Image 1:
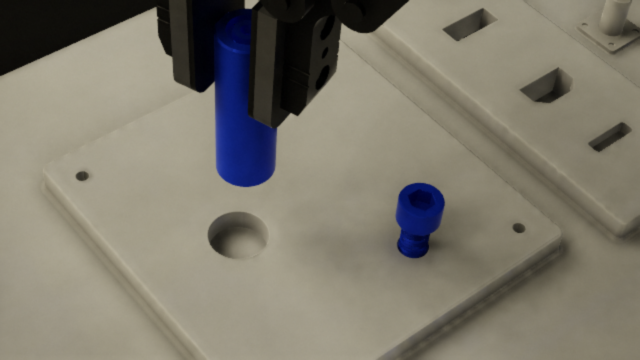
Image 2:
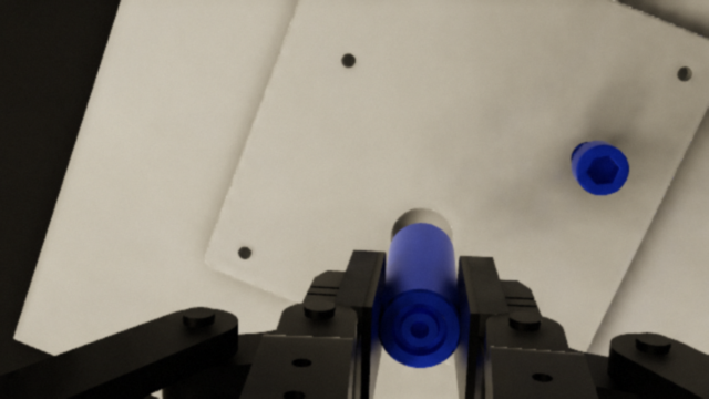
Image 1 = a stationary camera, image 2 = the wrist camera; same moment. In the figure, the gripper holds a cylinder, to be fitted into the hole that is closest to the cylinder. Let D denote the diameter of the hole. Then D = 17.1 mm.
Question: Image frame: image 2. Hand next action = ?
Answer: Shift the cylinder 3.0 mm down in the image. Then guide it straight in.
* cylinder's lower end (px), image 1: (245, 165)
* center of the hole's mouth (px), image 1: (238, 234)
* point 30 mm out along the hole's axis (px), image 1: (240, 162)
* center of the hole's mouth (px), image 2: (422, 238)
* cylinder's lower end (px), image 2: (421, 253)
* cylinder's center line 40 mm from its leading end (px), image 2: (419, 312)
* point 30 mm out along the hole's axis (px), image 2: (421, 269)
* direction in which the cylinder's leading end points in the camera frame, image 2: [0.08, -0.23, 0.97]
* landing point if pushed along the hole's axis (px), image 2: (422, 228)
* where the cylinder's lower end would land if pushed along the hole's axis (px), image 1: (243, 227)
